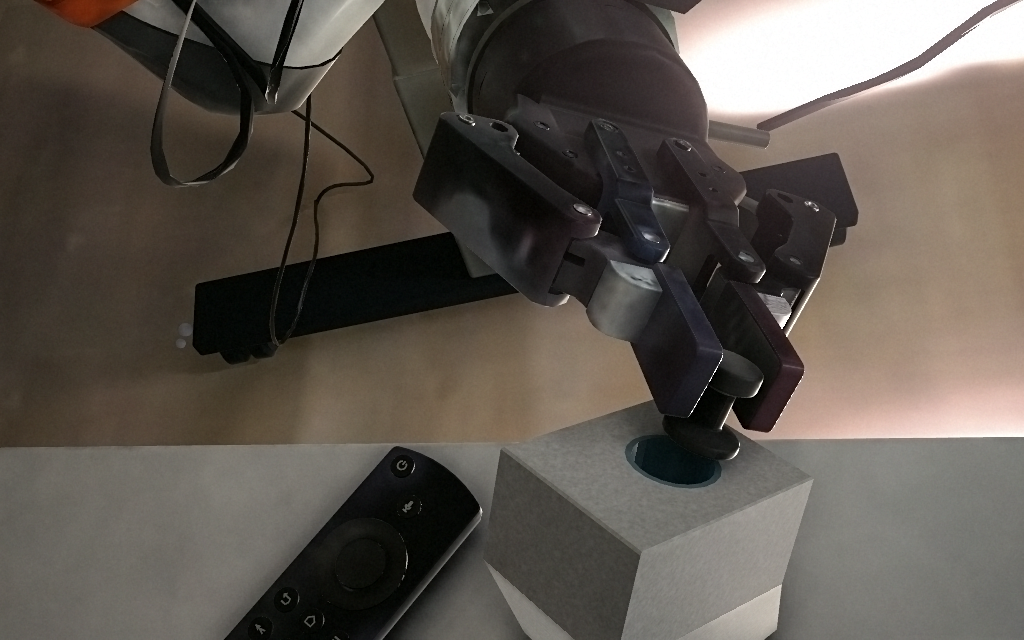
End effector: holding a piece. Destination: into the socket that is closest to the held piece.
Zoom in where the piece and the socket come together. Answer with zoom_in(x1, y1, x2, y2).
zoom_in(550, 320, 790, 560)
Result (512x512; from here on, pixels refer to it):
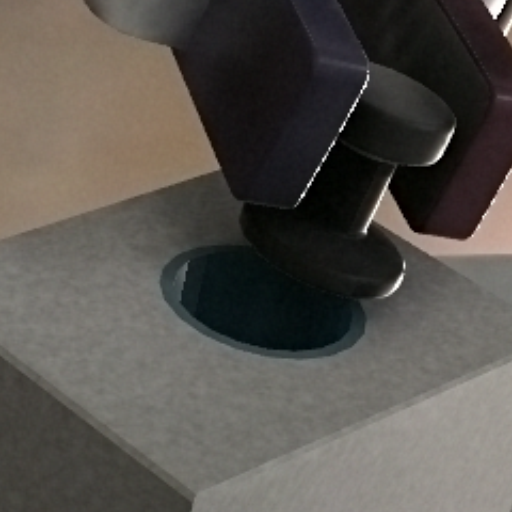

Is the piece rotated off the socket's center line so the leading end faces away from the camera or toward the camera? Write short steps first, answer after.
If it were straight, the piece would be seen about 61° from end-on
It's seen about 67° from end-on
Its back end leans 67 - 61 = 6° away from the camera, so its leading end points toward the camera
=> toward

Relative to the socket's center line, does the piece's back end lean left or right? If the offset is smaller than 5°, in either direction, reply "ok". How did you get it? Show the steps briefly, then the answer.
Leading end at (315, 254)
20 mm back along its center line: (385, 106)
If it were straight, that would be at (353, 102)
The difference has a component of 32.0 px right
At about 9.02 px/mm, that's 32.0 / 9.02 = 3.5 mm
Its back end leans asin(3.5 / 20) = 10° that way, so its leading end points left
=> right

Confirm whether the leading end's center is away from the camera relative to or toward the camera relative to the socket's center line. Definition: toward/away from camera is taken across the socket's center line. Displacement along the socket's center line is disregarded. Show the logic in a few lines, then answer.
Leading end at (315, 254), socket at (262, 299)
Gap along the axis ≈ 4.0 mm
Pushed straight in, it lands at (308, 283)
Its miss has a component of 27.3 px away from the camera
Scale that way ≈ 4.3 px/mm
Offset = 27.3 / 4.3 = 6.3 mm
=> away

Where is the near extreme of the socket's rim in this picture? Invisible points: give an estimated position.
(250, 345)

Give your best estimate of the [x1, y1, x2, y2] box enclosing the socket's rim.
[174, 252, 351, 350]

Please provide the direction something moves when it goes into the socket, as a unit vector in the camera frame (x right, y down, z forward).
[-0.14, 0.90, 0.42]

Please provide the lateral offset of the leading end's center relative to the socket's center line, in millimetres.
7.9
